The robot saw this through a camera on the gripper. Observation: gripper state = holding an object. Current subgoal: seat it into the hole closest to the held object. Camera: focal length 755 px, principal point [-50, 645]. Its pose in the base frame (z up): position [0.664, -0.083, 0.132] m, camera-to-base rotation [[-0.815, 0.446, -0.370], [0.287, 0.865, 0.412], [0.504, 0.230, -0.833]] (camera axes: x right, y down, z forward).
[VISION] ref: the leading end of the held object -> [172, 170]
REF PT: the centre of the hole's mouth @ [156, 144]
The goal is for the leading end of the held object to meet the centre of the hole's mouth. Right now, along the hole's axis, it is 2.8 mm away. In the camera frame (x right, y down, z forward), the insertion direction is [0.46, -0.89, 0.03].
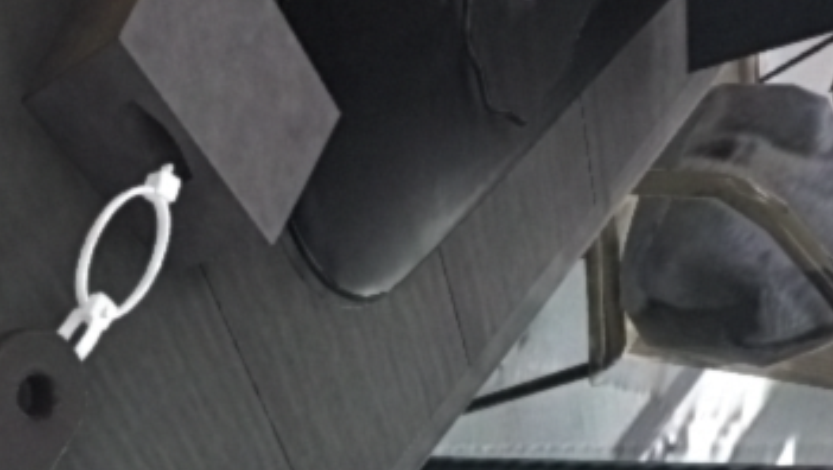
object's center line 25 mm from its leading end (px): [97, 296]
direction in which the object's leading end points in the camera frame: [0.51, -0.86, -0.05]
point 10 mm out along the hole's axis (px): [130, 194]
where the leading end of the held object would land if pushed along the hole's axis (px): [179, 156]
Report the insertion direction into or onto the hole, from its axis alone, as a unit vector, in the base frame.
[-0.78, -0.62, 0.00]
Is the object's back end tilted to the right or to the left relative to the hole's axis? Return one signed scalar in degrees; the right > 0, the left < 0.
-3
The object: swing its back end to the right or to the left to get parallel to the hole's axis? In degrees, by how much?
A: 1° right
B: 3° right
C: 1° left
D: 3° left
B
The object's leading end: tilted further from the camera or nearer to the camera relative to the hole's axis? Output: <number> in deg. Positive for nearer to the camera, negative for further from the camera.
+5
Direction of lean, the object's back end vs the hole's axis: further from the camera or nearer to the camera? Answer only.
further
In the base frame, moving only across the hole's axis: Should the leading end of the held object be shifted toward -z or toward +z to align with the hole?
-z
